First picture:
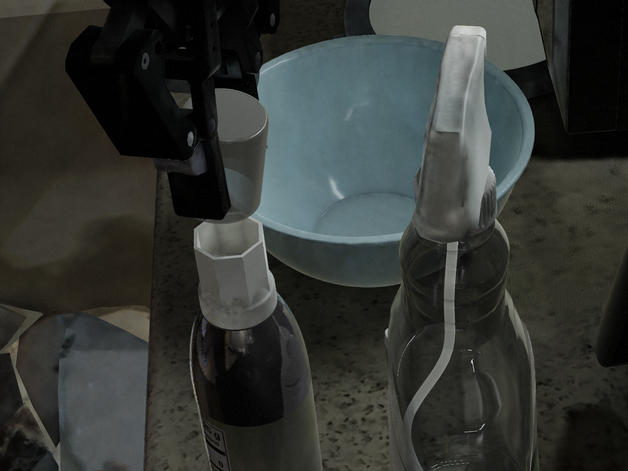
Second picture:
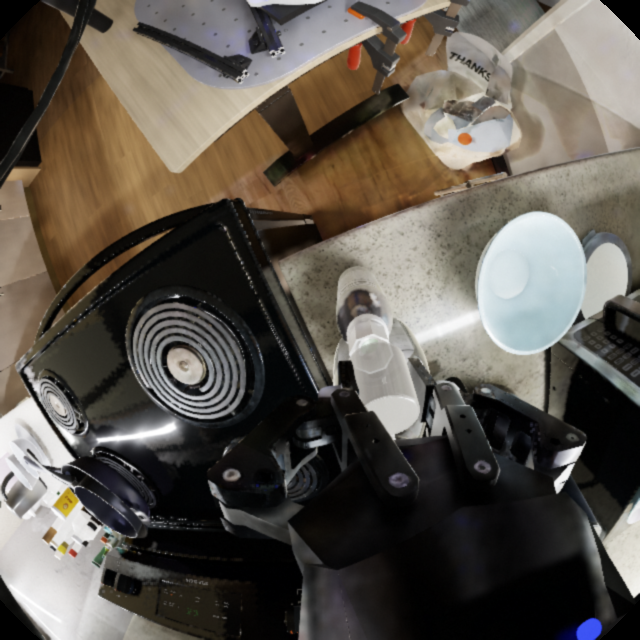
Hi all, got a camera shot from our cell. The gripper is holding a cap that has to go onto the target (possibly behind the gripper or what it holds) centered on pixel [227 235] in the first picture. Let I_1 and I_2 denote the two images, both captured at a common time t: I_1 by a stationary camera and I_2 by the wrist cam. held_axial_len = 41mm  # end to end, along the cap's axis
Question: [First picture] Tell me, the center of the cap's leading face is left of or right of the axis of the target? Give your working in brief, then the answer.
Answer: Leading end at (216, 193), target at (227, 235)
Gap along the axis ≈ 20.8 mm
Pushed straight on, it lands at (222, 232)
Its miss has a component of 4.4 px left
Scale that way ≈ 2.46 px/mm
Offset = 4.4 / 2.46 = 1.8 mm
Answer: Left

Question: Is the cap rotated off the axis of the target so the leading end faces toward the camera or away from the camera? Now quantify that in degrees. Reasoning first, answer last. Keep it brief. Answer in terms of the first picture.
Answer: If it were straight, the cap would be seen about 50° from end-on
It's seen about 49° from end-on
Its tail end leans 50 - 49 = 1° toward the camera, so its leading end points away from the camera
Answer: Away, 1°

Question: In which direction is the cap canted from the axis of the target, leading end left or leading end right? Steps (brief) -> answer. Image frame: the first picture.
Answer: Leading end at (216, 193)
30 mm back along its center line: (223, 135)
If it were straight, that would be at (206, 135)
The difference has a component of 16.7 px right
At about 2.59 px/mm, that's 16.7 / 2.59 = 6.4 mm
Its tail end leans asin(6.4 / 30) = 12° that way, so its leading end points left
Answer: Left

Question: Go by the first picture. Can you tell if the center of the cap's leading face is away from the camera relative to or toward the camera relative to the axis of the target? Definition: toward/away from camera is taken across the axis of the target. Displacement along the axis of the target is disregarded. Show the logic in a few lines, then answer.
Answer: The first picture: leading end at (216, 193), target at (227, 235)
The second picture: leading end at (376, 365), target at (371, 354)
Let g be the gap along the axis, d the offset away from the first picture's camera, and s the offset to the right in the first picture
s ≈ -1.8 mm
In the first picture it looks 17.0 mm out along the axis: 0.75 g + 0.66 d = 17.0
In the second picture it looks 1.6 mm across the axis (right is positive): 0.97 d + 0.26 s = 1.6
Solving: g = 20.8 mm, d = 2.1 mm
Answer: Away
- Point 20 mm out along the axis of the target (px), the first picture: (221, 198)
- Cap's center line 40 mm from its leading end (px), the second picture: (388, 416)
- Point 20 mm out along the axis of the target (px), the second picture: (374, 368)
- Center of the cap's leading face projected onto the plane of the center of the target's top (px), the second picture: (373, 351)

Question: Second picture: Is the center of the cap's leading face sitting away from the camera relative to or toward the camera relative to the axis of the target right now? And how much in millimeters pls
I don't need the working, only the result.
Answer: Toward, 2.3 mm
